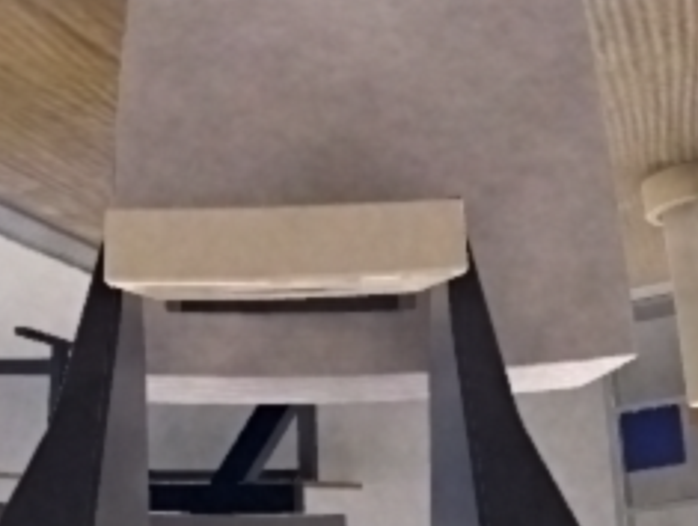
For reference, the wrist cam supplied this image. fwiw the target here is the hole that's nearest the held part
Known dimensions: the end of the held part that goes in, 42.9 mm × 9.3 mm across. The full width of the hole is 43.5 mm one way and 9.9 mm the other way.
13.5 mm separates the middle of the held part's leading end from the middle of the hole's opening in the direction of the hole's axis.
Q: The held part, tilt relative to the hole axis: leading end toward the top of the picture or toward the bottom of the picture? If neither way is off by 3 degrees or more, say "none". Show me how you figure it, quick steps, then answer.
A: Leading end at (287, 270)
30 mm back along its center line: (287, 254)
If it were straight, that would be at (287, 215)
The difference has a component of 38.5 px toward the bottom of the picture
At about 7.17 px/mm, that's 38.5 / 7.17 = 5.4 mm
Its rear end leans asin(5.4 / 30) = 10° that way, so its leading end points toward the top of the picture
Answer: Up
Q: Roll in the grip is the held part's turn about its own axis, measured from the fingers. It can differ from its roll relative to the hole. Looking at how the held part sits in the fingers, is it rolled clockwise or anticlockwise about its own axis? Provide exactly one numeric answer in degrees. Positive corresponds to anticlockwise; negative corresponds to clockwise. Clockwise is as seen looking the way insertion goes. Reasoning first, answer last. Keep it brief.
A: Across its leading end, its midline runs from (154, 272) to (419, 263)
Square in the fingers, that would run from (154, 267) to (419, 268)
So it's rolled about 2° anticlockwise
Answer: 2
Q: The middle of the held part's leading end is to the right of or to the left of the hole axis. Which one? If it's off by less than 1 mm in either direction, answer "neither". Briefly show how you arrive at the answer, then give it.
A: Leading end at (287, 270), hole at (290, 286)
Gap along the axis ≈ 13.5 mm
Pushed straight in, it lands at (287, 288)
Its miss has a component of 2.9 px to the left
Scale that way ≈ 5.79 px/mm
Offset = 2.9 / 5.79 = 0.5 mm
Answer: neither
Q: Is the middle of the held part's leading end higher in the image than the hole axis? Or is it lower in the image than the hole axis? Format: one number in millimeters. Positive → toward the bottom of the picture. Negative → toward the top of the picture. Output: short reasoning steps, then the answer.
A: Leading end at (287, 270), hole at (290, 286)
Gap along the axis ≈ 13.5 mm
Pushed straight in, it lands at (287, 288)
Its miss has a component of 2.9 px toward the bottom of the picture
Scale that way ≈ 5.49 px/mm
Offset = 2.9 / 5.49 = 0.5 mm
Answer: 0.5
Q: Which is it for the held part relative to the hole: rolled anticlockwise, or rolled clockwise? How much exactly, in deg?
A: Anticlockwise, 1 degree
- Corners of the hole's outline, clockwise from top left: (166, 258), (413, 256), (417, 309), (164, 312)
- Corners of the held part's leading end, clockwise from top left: (154, 244), (417, 235), (421, 291), (155, 300)
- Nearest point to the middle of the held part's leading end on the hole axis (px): (290, 267)
